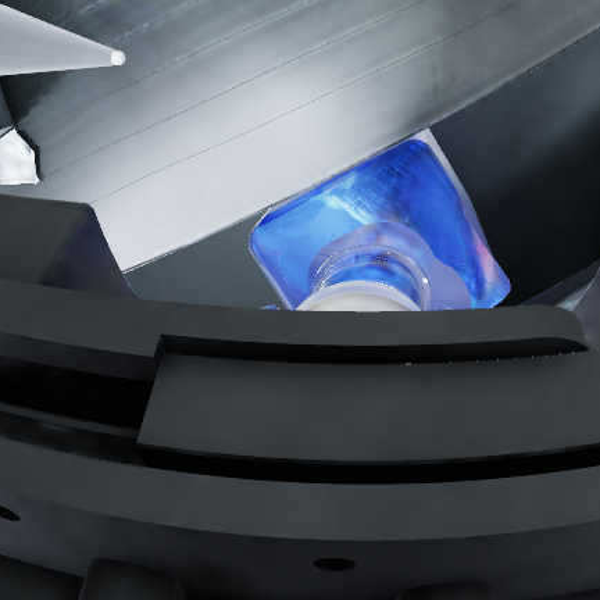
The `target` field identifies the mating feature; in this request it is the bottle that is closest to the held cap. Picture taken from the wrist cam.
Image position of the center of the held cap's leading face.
(357, 354)
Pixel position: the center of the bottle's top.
(362, 331)
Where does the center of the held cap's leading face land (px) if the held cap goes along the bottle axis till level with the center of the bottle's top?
(361, 332)
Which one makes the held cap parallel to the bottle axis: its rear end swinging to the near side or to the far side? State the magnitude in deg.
Far side, 17°
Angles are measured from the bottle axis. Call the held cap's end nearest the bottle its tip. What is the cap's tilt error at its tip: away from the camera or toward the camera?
The tip is off by 17° away from the camera.
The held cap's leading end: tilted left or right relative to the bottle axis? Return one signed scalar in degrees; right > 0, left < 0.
-2
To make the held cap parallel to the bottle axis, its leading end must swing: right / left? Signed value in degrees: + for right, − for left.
2
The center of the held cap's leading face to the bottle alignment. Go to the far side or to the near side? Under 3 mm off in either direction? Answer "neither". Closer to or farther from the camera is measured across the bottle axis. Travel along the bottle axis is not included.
neither
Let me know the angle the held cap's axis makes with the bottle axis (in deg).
17°
